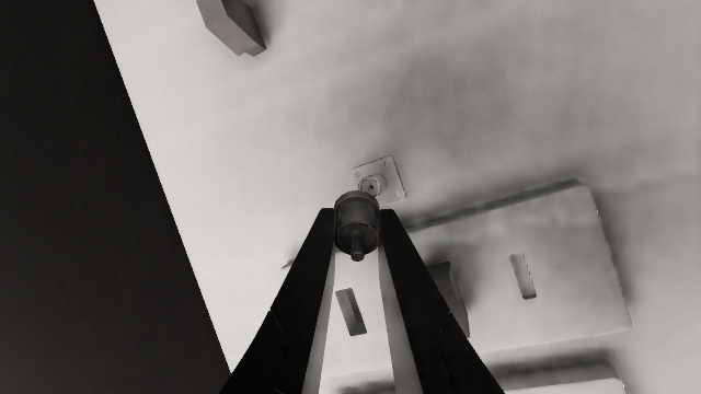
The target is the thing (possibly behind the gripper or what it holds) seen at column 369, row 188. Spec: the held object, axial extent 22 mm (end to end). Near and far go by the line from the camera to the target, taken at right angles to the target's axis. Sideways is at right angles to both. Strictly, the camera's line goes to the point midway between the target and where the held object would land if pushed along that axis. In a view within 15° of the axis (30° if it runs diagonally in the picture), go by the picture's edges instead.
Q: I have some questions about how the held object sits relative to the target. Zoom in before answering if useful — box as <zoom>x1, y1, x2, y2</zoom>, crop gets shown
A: <zoom>300, 170, 420, 290</zoom>
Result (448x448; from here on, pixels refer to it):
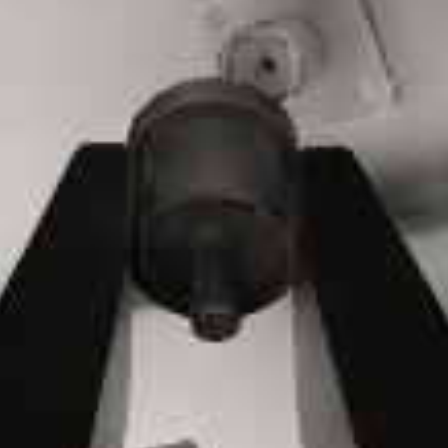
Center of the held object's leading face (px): (212, 144)
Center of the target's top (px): (259, 68)
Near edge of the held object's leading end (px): (284, 105)
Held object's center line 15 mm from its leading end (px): (214, 260)
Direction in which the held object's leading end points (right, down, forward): [0.00, -0.57, 0.82]
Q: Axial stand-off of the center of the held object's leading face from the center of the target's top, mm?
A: Can't tell exactly from nearly end-on: roughly 3 to 16 mm. A look from the side would help.
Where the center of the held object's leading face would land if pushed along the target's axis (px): (241, 125)
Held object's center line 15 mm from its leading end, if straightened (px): (160, 178)
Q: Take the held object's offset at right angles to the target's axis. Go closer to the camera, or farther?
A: Closer.
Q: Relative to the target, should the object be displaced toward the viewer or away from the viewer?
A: Toward the viewer
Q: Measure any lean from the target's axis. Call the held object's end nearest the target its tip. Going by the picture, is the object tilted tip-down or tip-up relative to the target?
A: tip-up
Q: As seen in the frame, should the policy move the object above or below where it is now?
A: Above
